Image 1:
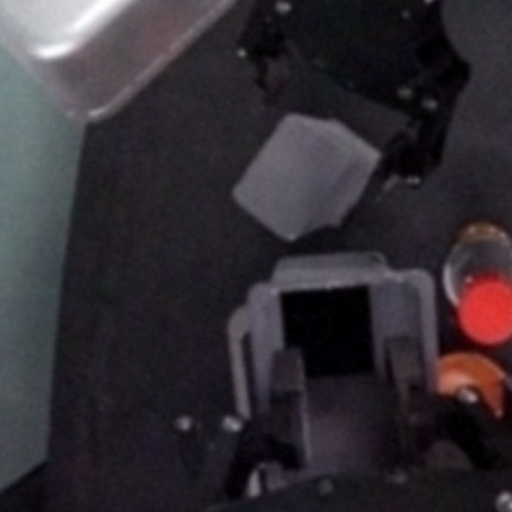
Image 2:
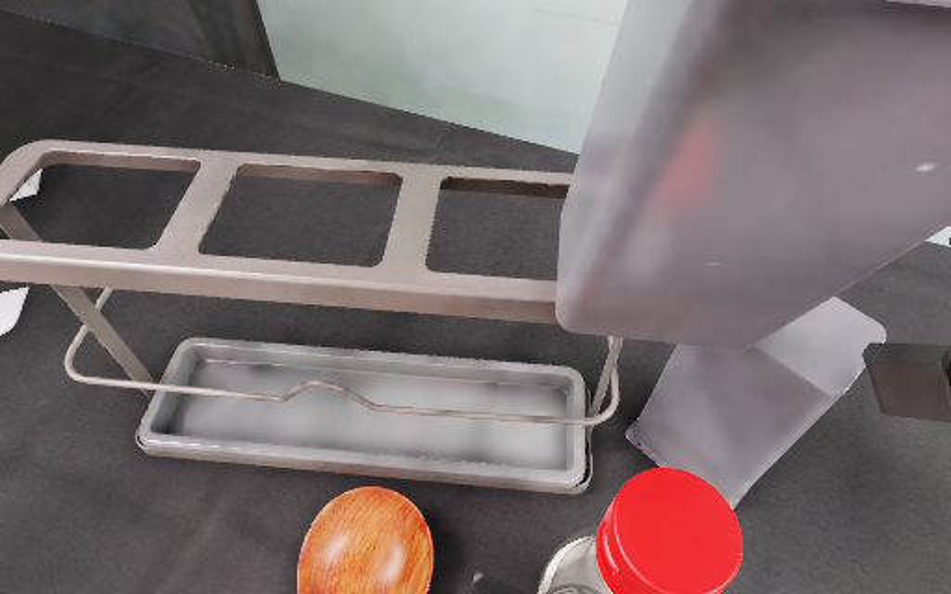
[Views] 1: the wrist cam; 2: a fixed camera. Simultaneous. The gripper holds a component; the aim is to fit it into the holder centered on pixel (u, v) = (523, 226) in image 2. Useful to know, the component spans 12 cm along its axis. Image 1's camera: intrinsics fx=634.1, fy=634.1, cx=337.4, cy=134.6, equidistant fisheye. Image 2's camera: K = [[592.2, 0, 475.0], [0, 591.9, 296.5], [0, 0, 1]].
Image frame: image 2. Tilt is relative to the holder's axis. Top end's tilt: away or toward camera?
toward
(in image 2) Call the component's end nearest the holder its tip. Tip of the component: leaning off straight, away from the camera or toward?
Away
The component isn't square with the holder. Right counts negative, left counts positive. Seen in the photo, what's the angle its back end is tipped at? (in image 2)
-6°
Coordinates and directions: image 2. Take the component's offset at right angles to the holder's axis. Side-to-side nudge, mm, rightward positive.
-43.1 mm
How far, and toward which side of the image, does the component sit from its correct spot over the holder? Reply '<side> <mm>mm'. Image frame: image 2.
right 43.1mm
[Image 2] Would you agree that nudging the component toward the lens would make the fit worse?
Yes
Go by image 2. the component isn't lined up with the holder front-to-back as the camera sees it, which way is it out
forward, toward the camera
